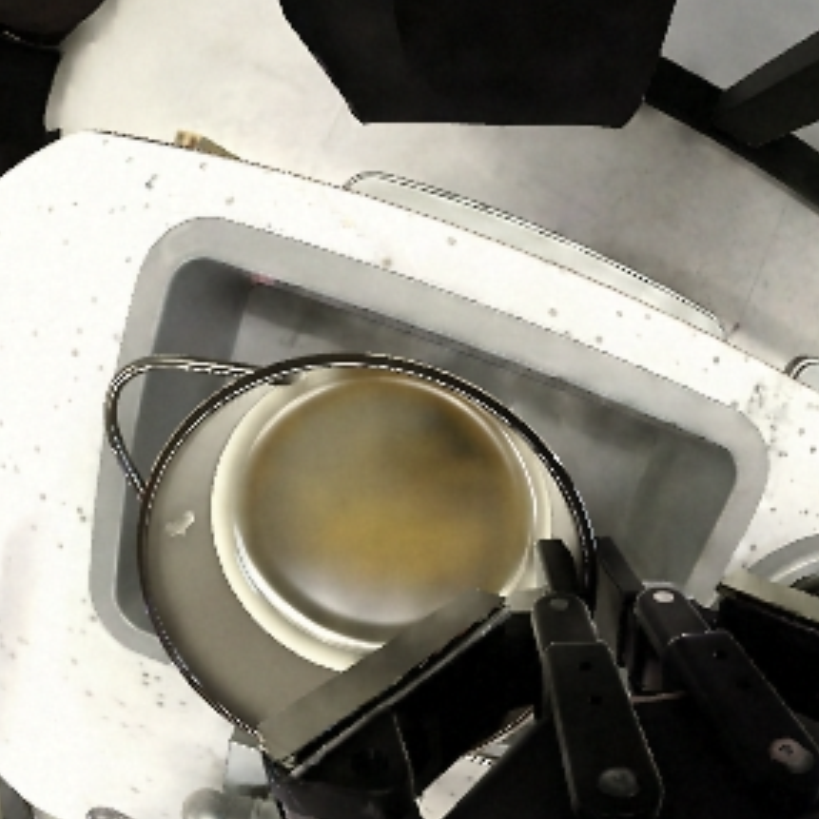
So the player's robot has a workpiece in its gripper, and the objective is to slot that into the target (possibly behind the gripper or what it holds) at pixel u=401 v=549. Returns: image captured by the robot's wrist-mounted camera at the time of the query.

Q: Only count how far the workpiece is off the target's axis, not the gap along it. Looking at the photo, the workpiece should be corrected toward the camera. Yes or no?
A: No

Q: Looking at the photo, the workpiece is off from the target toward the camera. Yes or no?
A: Yes

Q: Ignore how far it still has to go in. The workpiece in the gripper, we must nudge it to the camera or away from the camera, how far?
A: Away from the camera, 11.9 mm.

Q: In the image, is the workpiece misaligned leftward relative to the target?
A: Yes

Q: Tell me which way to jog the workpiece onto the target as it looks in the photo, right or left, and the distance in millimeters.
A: Right, 9.3 millimeters

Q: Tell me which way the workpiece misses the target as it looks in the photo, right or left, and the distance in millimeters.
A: Left, 9.3 millimeters
